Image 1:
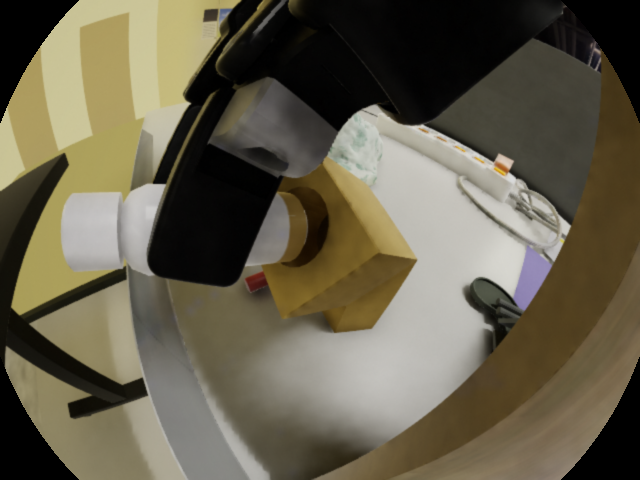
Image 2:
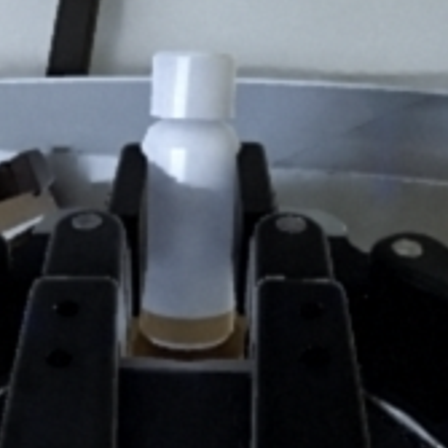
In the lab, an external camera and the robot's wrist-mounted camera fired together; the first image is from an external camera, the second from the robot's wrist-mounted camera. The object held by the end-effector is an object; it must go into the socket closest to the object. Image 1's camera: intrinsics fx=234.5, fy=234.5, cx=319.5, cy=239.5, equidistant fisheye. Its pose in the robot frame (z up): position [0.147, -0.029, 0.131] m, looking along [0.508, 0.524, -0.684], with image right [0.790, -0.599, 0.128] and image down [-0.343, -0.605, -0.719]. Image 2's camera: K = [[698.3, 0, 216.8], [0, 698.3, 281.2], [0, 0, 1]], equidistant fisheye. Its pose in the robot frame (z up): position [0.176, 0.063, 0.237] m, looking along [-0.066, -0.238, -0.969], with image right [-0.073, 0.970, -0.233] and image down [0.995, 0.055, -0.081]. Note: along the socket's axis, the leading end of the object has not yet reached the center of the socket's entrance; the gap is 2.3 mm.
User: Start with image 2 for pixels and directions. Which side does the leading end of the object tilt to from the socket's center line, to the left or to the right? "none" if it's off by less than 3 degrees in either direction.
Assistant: Left
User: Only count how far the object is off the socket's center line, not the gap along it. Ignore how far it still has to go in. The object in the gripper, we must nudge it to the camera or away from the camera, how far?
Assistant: To the camera, 0.7 mm.
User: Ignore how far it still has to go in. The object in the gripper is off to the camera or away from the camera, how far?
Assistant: Away from the camera, 0.7 mm.
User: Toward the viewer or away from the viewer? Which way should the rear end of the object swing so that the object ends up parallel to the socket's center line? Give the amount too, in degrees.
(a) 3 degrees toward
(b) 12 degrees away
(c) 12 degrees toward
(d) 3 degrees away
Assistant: c
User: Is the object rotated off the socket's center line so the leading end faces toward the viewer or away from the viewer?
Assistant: Toward
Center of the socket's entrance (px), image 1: (294, 226)
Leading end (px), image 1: (289, 227)
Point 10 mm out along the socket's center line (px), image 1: (271, 220)
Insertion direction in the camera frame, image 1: [0.59, 0.11, 0.80]
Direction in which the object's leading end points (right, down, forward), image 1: [0.73, -0.04, 0.69]
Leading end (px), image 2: (186, 334)
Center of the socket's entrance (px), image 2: (188, 344)
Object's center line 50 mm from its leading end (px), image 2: (192, 114)
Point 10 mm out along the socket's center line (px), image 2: (184, 306)
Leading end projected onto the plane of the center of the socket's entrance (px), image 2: (187, 342)
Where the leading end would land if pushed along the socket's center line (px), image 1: (294, 228)
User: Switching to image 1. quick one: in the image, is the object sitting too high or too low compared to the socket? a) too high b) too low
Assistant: b
